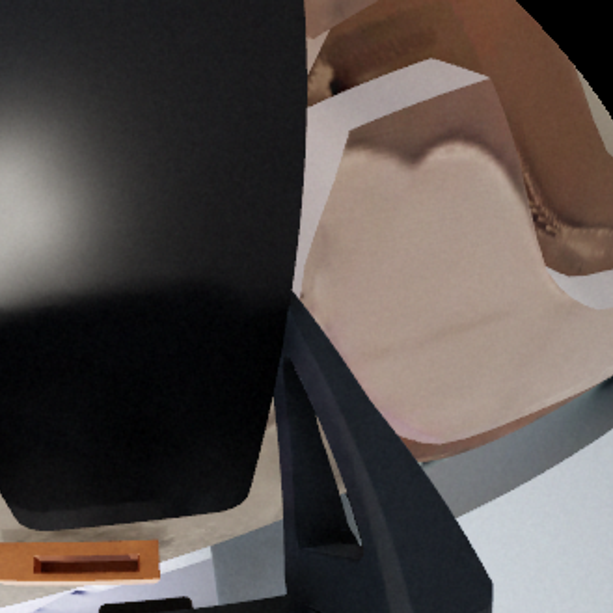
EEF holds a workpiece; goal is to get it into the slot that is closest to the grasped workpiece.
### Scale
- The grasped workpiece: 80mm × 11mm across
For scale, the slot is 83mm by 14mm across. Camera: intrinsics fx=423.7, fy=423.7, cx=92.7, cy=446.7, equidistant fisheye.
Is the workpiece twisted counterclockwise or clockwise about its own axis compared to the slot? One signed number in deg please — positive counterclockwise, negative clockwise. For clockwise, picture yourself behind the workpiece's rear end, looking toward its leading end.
3

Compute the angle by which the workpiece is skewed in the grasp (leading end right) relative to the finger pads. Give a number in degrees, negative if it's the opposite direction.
0

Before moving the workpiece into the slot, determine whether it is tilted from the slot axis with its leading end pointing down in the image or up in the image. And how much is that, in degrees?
down, 15°

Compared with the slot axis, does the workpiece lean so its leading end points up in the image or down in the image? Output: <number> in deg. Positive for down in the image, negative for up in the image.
15

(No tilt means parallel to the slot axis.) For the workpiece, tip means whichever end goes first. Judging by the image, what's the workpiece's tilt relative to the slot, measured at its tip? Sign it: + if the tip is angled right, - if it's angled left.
5°

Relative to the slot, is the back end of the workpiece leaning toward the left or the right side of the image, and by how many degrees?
Toward the left side, 5 degrees

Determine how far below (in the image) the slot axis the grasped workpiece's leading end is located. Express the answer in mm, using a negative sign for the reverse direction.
6.1

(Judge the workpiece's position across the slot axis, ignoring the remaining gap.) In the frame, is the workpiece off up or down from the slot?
down
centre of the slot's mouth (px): (86, 564)
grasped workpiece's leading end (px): (132, 509)
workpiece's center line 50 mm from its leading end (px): (118, 413)
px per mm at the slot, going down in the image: 1.3
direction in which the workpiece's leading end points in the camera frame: [0.15, 0.63, 0.77]

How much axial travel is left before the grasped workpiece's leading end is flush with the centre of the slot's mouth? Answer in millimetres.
Can't tell exactly when looking along the axis: probably 160 to 194 mm. A side view would settle it.
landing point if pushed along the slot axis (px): (126, 571)
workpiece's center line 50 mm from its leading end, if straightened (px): (137, 456)
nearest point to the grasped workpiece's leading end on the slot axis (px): (46, 495)
